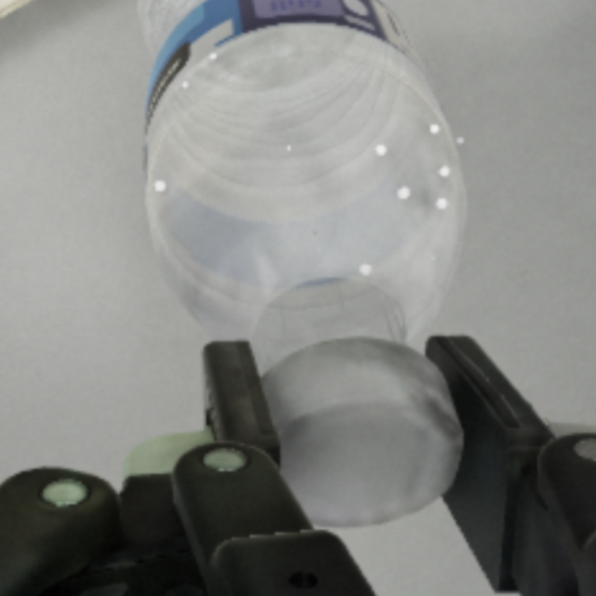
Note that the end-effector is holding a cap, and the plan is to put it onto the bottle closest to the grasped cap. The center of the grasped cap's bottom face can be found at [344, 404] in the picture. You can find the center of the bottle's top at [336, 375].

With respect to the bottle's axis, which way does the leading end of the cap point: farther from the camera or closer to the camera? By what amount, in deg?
closer, 7°
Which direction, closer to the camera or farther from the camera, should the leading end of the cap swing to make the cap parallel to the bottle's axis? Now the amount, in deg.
farther, 7°
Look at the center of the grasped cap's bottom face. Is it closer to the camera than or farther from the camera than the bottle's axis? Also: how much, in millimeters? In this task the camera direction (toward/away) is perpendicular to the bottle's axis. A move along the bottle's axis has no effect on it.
closer, 2.0 mm
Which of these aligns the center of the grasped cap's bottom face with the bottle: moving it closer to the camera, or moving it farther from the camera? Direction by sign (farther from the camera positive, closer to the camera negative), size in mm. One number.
2.0
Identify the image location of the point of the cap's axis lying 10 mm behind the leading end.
[356, 457]
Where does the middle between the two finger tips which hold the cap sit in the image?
[334, 395]
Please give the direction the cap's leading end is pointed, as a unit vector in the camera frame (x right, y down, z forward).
[0.00, -0.65, 0.76]
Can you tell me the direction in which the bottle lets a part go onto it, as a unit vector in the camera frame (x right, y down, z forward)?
[0.06, -0.55, 0.83]
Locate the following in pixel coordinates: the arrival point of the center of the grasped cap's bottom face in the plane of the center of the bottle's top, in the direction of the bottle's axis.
[336, 365]
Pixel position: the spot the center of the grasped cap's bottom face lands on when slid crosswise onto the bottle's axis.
[344, 414]
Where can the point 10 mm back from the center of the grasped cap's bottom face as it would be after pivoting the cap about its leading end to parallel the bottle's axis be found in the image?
[354, 452]
